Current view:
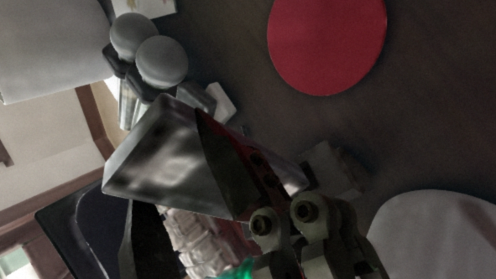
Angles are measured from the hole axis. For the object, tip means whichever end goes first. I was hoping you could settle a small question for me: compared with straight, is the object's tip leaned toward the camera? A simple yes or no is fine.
Yes
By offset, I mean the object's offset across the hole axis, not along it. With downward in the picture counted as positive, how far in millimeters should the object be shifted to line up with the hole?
-4 mm
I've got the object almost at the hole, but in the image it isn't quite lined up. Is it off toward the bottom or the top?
bottom
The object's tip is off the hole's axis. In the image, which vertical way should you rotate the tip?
Up
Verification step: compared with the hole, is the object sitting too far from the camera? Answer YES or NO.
NO
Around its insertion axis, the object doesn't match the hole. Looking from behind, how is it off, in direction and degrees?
Counter-clockwise by 7°
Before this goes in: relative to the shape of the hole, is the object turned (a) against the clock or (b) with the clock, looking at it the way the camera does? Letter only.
a
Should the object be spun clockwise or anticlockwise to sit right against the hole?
clockwise
